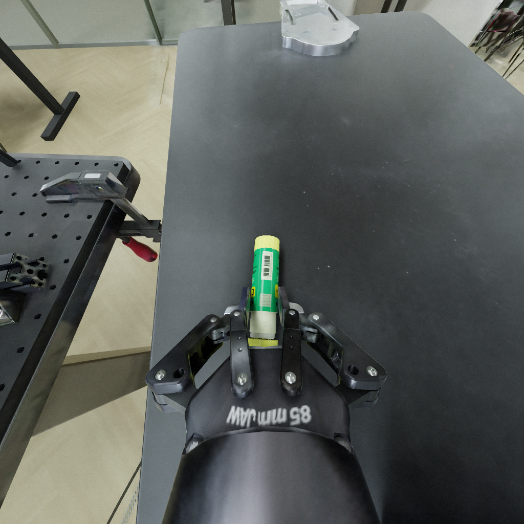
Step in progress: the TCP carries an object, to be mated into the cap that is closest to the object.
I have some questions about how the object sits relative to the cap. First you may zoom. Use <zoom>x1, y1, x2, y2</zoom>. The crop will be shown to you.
<zoom>200, 250, 330, 380</zoom>
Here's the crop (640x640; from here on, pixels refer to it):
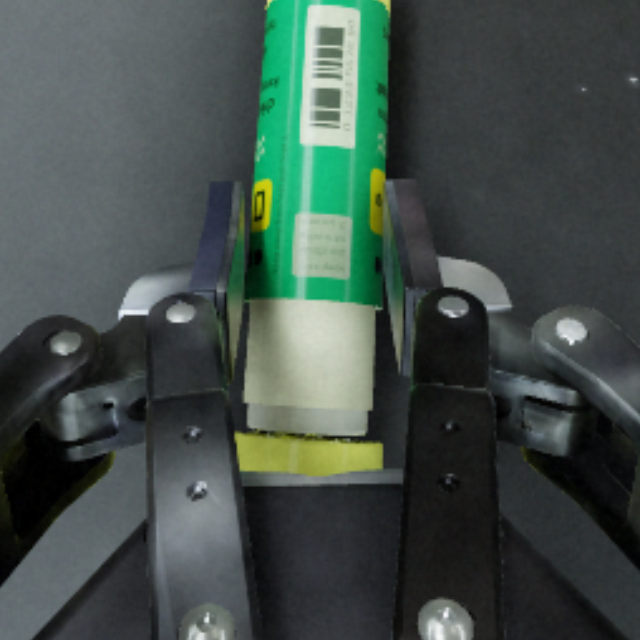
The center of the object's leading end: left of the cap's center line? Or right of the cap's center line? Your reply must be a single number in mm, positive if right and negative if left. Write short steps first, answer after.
Leading end at (306, 430), cap at (307, 438)
Gap along the axis ≈ 1.3 mm
Pushed straight in, it lands at (306, 437)
Its miss has a component of 1.6 px left
Scale that way ≈ 4.88 px/mm
Offset = 1.6 / 4.88 = 0.3 mm
=> -0.3
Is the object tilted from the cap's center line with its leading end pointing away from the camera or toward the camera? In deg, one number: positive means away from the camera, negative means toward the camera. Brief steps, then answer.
If it were straight, the object would be seen about 89° from end-on
It's seen about 87° from end-on
Its rear end leans 89 - 87 = 2° toward the camera, so its leading end points away from the camera
=> 2
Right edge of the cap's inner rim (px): (375, 443)
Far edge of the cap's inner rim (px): (307, 436)
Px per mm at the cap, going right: 4.9
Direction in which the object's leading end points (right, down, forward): [-0.06, 0.94, -0.34]
